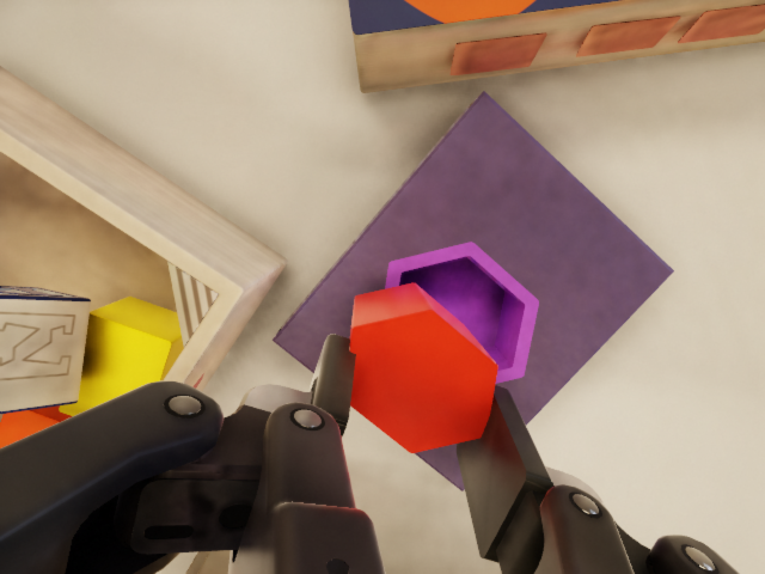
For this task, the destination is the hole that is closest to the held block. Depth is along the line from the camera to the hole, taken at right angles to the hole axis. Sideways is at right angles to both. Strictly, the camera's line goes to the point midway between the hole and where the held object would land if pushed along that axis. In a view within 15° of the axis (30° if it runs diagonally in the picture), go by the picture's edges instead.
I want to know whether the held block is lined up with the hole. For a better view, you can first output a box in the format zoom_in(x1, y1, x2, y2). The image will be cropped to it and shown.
zoom_in(190, 90, 610, 510)
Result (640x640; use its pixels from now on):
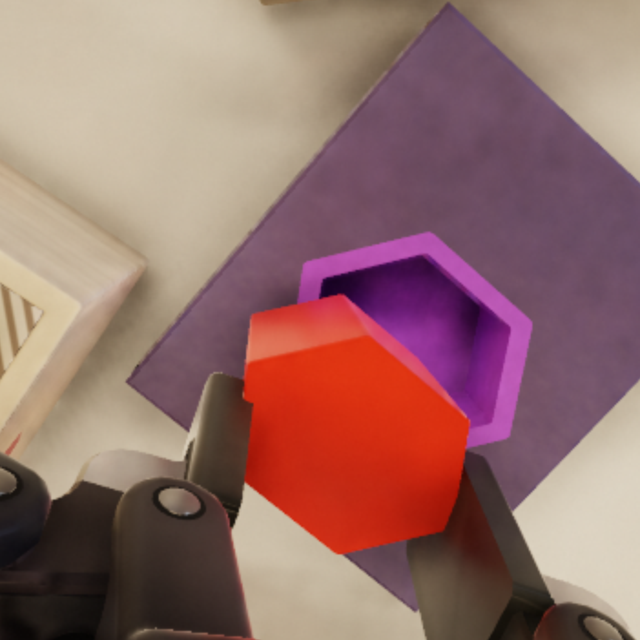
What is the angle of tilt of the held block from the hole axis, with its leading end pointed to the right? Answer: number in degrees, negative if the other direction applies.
-1
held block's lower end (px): (330, 378)
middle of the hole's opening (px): (408, 352)
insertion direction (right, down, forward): [-0.02, -0.17, 0.98]
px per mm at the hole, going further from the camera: 4.6
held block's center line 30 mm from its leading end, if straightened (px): (342, 428)
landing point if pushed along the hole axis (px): (329, 375)
